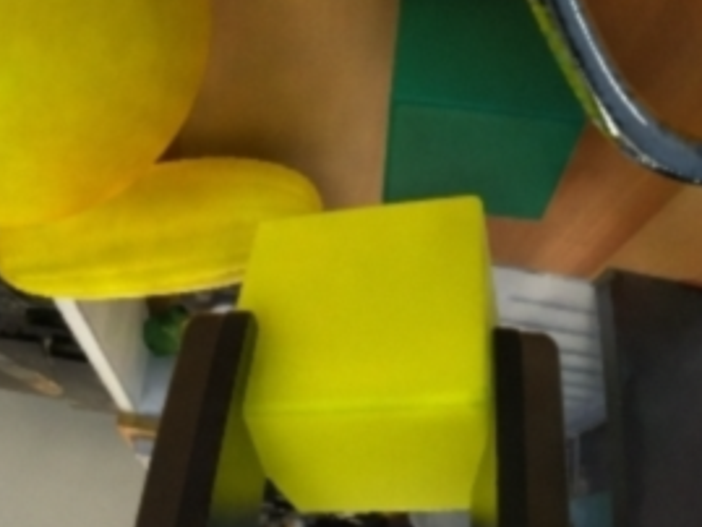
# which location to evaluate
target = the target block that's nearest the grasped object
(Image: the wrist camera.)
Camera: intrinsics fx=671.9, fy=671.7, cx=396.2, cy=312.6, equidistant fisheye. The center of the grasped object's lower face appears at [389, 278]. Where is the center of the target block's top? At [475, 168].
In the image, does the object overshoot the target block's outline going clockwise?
No.

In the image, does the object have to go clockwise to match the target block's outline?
Yes.

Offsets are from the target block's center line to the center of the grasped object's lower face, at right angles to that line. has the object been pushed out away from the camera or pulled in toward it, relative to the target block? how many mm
pulled in toward the camera, 2.6 mm

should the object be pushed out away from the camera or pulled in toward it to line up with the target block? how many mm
pushed out away from the camera, 2.6 mm

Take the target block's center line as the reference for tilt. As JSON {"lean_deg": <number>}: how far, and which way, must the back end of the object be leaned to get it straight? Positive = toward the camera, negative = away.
{"lean_deg": -14}

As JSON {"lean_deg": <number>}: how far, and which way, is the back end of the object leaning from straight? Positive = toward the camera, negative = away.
{"lean_deg": 14}

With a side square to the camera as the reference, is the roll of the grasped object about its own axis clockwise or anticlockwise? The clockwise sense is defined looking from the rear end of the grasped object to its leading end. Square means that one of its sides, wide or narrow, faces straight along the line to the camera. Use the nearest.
Anticlockwise
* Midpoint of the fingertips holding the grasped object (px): [370, 372]
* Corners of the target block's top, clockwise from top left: [388, 98], [590, 121], [542, 224], [380, 208]
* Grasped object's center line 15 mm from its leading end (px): [381, 367]
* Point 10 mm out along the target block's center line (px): [475, 221]
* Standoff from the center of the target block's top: 21.8 mm
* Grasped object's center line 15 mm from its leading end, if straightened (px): [381, 379]
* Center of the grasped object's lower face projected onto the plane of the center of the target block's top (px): [398, 154]
